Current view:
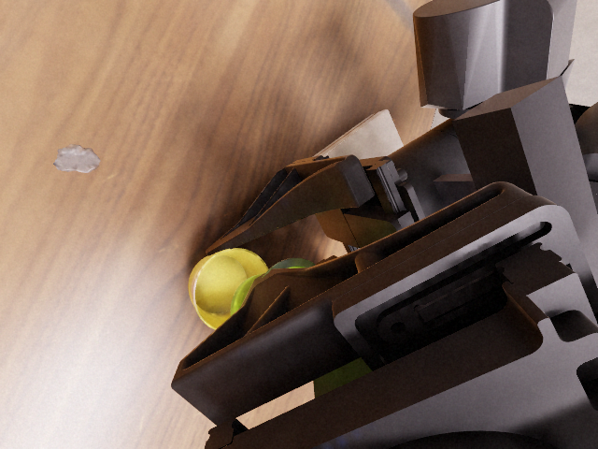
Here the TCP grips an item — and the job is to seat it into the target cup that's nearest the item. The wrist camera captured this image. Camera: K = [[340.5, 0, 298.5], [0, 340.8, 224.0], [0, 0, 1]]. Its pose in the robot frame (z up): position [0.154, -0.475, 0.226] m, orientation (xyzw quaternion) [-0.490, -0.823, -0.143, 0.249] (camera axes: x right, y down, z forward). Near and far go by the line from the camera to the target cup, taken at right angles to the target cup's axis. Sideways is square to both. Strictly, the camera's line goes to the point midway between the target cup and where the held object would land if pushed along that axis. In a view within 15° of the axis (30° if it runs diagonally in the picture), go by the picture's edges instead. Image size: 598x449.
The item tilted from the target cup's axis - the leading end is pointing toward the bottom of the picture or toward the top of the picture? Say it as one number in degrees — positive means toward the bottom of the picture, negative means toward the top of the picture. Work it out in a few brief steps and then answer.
Leading end at (259, 307)
10 mm back along its center line: (269, 309)
If it were straight, that would be at (267, 311)
The difference has a component of 2.7 px toward the top of the picture
At about 1.83 px/mm, that's 2.7 / 1.83 = 1.5 mm
Its tail end leans asin(1.5 / 10) = 9° that way, so its leading end points toward the bottom of the picture
So: 9
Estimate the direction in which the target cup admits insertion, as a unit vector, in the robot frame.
[0.00, 0.00, -1.00]
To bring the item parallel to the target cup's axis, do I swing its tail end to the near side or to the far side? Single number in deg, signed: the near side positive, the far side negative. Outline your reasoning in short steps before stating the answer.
Leading end at (259, 307)
10 mm back along its center line: (269, 309)
If it were straight, that would be at (267, 311)
The difference has a component of 1.0 px to the far side
At about 1.51 px/mm, that's 1.0 / 1.51 = 0.7 mm
Its tail end leans asin(0.7 / 10) = 4° that way, so its leading end points to the near side
So: 4
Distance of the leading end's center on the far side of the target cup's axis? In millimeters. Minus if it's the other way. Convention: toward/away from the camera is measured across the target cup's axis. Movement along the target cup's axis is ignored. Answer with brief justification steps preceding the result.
Leading end at (259, 307), target cup at (235, 289)
Gap along the axis ≈ 16.6 mm
Pushed straight in, it lands at (247, 302)
Its miss has a component of 16.4 px to the far side
Scale that way ≈ 1.44 px/mm
Offset = 16.4 / 1.44 = 11.4 mm
So: 11.4
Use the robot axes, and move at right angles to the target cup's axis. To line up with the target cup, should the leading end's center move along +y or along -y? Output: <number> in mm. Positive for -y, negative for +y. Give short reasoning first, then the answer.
Move toward the bottom of the picture ≈ -4.4 mm, along [1.00, 0.04, 0.00]
Move to the far side ≈ -11.4 mm, along [-0.04, 1.00, 0.00]
y: -4.4 × 0.04 + -11.4 × 1.0 = -11.6 mm
So: 11.6
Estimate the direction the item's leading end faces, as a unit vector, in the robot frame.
[0.15, -0.06, -0.99]
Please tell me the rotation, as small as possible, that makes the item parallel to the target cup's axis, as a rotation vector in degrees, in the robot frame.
[4, 9, 0]
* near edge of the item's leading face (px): (232, 296)
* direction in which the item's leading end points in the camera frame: [-0.65, 0.11, 0.75]
